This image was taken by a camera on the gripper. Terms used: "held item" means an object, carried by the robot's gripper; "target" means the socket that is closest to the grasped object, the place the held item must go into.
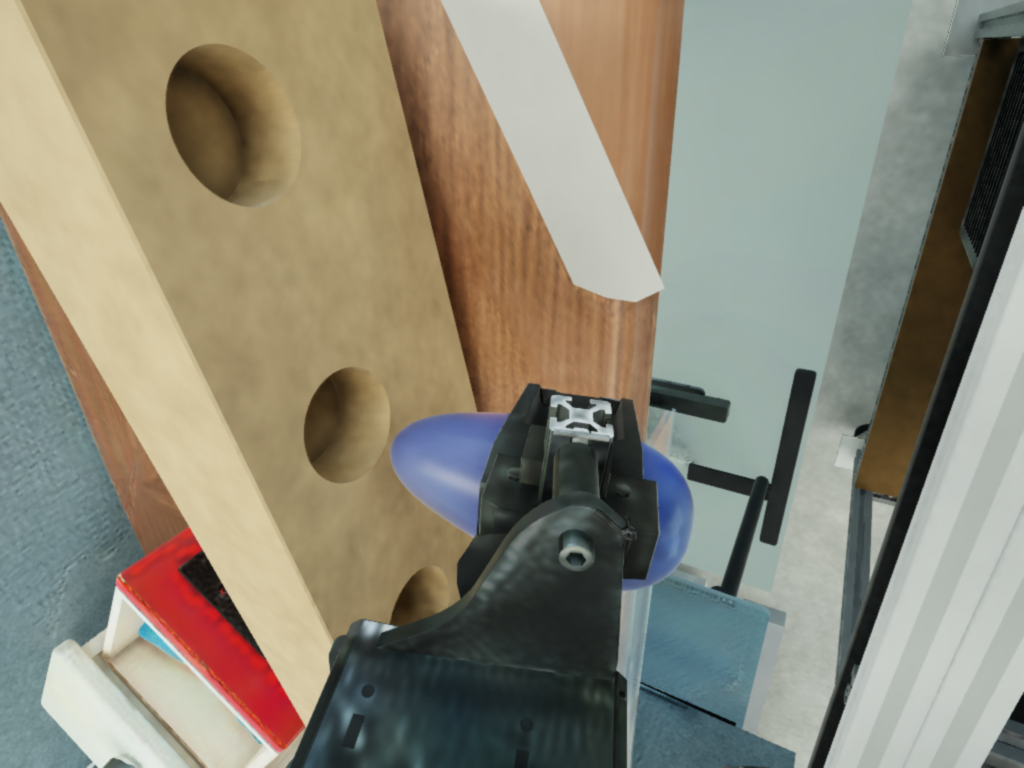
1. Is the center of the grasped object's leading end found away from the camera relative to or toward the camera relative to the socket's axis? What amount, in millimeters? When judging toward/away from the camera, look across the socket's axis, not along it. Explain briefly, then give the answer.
Leading end at [394, 444], socket at [350, 425]
Gap along the axis ≈ 14.9 mm
Pushed straight in, it lands at [354, 437]
Its miss has a component of 6.1 px away from the camera
Scale that way ≈ 2.46 px/mm
Offset = 6.1 / 2.46 = 2.5 mm
=> away, 2.5 mm
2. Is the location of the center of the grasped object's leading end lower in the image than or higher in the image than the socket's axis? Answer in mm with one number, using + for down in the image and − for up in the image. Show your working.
Leading end at [394, 444], socket at [350, 425]
Gap along the axis ≈ 14.9 mm
Pushed straight in, it lands at [354, 437]
Its miss has a component of 11.5 px down in the image
Scale that way ≈ 3.52 px/mm
Offset = 11.5 / 3.52 = 3.3 mm
=> 3.3
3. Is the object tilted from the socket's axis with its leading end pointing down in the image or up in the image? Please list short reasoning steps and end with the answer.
Leading end at [394, 444]
50 mm back along its center line: [566, 497]
If it were straight, that would be at [558, 474]
The difference has a component of 22.5 px down in the image
At about 4.16 px/mm, that's 22.5 / 4.16 = 5.4 mm
Its rear end leans asin(5.4 / 50) = 6° that way, so its leading end points up in the image
=> up
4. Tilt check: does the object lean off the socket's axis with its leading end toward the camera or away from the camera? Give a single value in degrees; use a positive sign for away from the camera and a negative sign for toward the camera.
-12
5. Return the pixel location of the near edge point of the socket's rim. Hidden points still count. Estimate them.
[305, 416]
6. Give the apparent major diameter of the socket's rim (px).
118 px
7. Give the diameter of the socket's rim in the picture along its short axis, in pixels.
84 px
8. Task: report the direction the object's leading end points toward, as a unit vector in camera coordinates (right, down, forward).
[-0.92, -0.23, 0.31]
